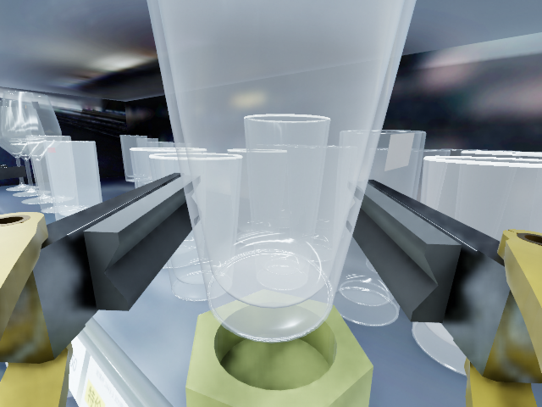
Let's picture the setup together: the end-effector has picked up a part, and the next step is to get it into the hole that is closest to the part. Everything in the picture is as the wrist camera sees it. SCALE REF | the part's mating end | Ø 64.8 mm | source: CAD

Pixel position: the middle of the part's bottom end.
[270, 289]

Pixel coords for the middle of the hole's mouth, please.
[275, 336]

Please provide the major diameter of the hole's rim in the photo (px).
123

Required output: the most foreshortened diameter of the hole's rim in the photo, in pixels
88

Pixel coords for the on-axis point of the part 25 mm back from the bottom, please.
[271, 248]

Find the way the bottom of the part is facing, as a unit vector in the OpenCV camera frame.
[-0.03, 0.89, 0.45]

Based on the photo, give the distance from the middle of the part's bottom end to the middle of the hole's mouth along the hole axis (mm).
32.4

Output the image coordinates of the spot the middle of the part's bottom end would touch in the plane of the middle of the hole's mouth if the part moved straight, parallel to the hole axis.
[269, 344]

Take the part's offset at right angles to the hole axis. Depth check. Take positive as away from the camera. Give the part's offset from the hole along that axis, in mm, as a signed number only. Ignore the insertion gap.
-6.1

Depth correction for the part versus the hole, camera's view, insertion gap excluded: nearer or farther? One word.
farther

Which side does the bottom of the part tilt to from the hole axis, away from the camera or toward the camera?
away

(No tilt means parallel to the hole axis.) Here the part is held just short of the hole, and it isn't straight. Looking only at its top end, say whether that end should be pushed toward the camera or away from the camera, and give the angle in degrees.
Away from the camera, 14°

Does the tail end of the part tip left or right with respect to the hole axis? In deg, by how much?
1 degree right
